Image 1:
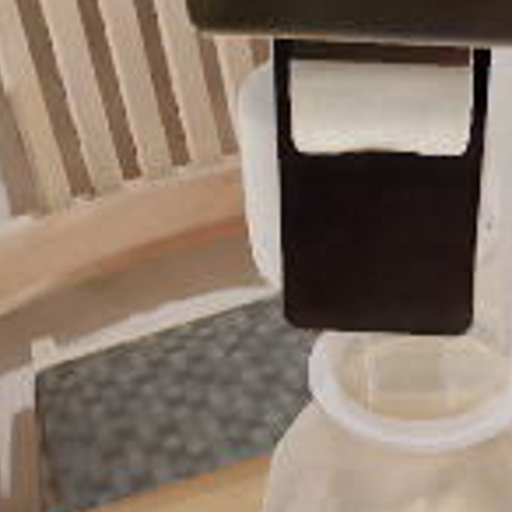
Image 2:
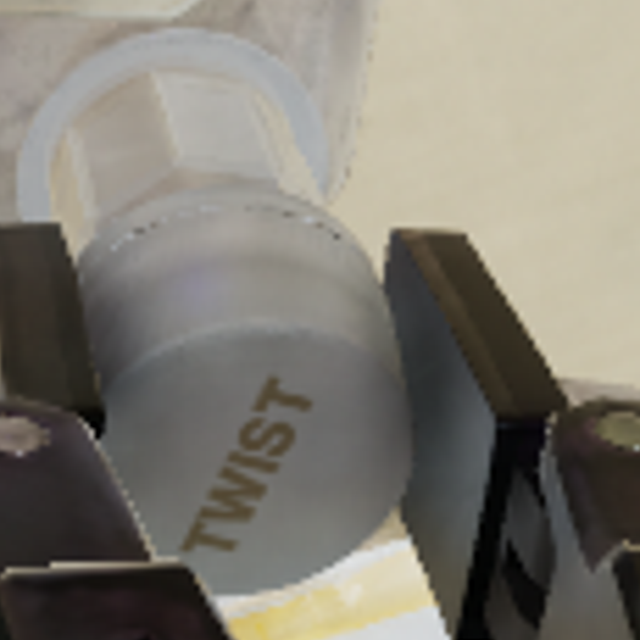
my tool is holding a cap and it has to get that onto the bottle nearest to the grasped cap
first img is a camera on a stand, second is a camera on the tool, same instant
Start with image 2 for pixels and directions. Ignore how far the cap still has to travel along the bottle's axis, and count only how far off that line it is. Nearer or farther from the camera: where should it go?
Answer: nearer

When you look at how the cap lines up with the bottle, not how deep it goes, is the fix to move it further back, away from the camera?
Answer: No
